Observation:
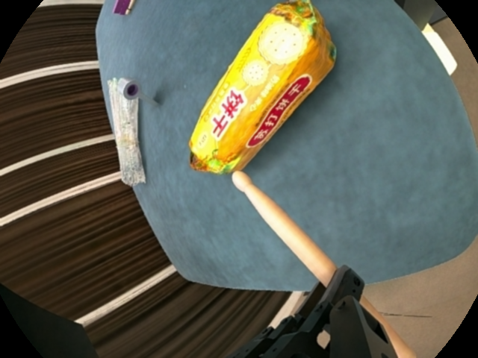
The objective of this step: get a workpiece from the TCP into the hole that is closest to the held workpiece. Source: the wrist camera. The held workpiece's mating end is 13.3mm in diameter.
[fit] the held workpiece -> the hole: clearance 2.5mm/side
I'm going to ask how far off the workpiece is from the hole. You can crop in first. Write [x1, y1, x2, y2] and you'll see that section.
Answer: [90, 20, 330, 260]
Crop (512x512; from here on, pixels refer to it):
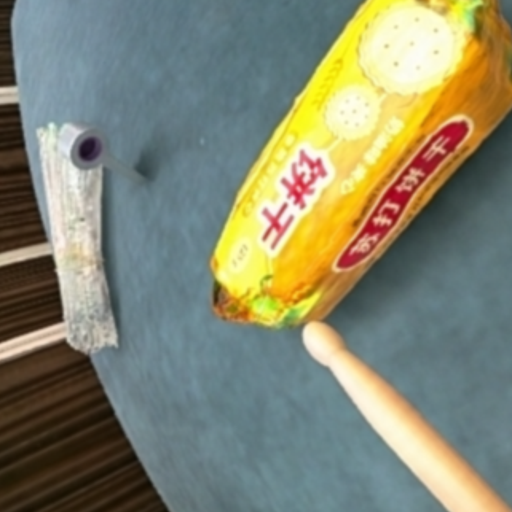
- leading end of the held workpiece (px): (307, 326)
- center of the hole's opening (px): (89, 149)
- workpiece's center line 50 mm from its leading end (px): (390, 414)
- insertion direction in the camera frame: [-0.73, -0.58, 0.36]
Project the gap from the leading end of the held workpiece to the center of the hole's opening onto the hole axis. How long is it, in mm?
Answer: Hard to tell at this size: probably 210 to 244 mm. A closer look would settle it.
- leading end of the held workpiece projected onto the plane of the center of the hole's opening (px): (89, 156)
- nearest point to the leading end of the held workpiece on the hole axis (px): (312, 314)
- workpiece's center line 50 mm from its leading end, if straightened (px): (405, 402)
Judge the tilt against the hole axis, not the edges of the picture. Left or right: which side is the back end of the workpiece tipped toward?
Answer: Left
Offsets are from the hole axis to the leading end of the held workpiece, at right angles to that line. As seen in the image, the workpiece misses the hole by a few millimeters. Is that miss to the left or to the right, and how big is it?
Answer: To the left, 2.8 mm
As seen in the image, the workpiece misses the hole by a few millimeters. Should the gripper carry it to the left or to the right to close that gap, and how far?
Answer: To the right, 2.8 mm
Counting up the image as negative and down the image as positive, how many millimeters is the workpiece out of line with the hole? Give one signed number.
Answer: +5.1 mm
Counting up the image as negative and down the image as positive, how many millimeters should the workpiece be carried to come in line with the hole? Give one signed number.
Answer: -5.1 mm
